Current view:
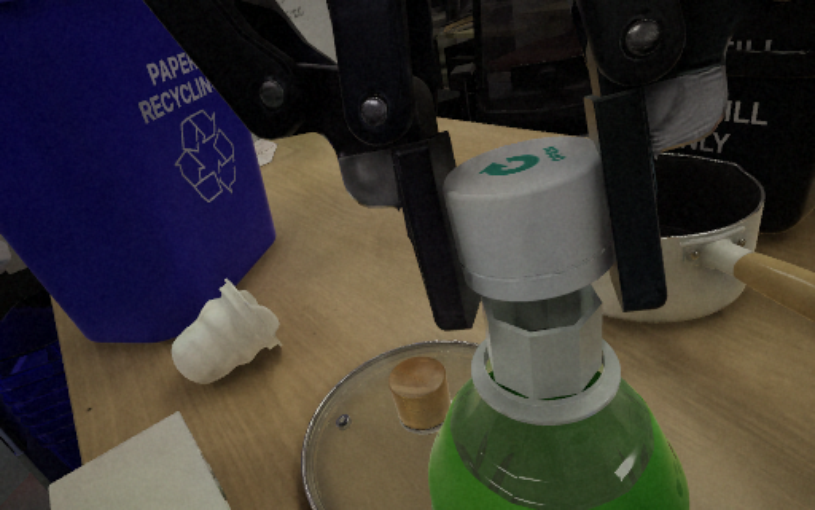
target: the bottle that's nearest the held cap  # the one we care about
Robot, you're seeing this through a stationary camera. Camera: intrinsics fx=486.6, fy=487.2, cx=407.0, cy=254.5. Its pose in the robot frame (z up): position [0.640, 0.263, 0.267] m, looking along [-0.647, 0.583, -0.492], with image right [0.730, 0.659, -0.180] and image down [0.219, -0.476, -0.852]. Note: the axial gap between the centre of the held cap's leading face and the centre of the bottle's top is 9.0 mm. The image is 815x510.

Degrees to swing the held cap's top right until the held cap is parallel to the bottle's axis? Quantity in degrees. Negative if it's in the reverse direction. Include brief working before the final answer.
Bottom at [536, 260]
20 mm back along its center line: [518, 166]
If it were straight, that would be at [531, 166]
The difference has a component of 12.7 px left
At about 5.69 px/mm, that's 12.7 / 5.69 = 2.2 mm
Its top leans asin(2.2 / 20) = 6° that way, so its bottom points right
So: 6
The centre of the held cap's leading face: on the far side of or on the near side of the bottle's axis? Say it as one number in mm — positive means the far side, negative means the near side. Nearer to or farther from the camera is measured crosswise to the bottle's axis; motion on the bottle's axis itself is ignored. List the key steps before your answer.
Bottom at [536, 260], bottle at [538, 298]
Gap along the axis ≈ 9.0 mm
Pushed straight on, it lands at [538, 297]
Its miss has a component of 0.7 px to the far side
Scale that way ≈ 2.85 px/mm
Offset = 0.7 / 2.85 = 0.2 mm
So: 0.2
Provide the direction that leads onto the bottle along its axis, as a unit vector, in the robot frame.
[0.00, 0.00, -1.00]
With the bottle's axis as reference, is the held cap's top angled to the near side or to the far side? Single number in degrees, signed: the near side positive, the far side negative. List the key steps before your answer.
Bottom at [536, 260]
20 mm back along its center line: [518, 166]
If it were straight, that would be at [531, 166]
The difference has a component of 2.5 px to the far side
At about 2.04 px/mm, that's 2.5 / 2.04 = 1.2 mm
Its top leans asin(1.2 / 20) = 3° that way, so its bottom points to the near side
So: -3
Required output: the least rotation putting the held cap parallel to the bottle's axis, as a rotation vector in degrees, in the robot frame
[0, 7, 0]
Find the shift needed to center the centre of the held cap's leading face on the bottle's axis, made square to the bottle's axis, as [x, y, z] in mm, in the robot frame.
[0.0, -0.3, 0.0]
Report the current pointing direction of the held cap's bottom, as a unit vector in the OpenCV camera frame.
[0.27, 0.87, 0.41]
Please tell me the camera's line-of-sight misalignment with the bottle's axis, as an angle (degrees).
54°
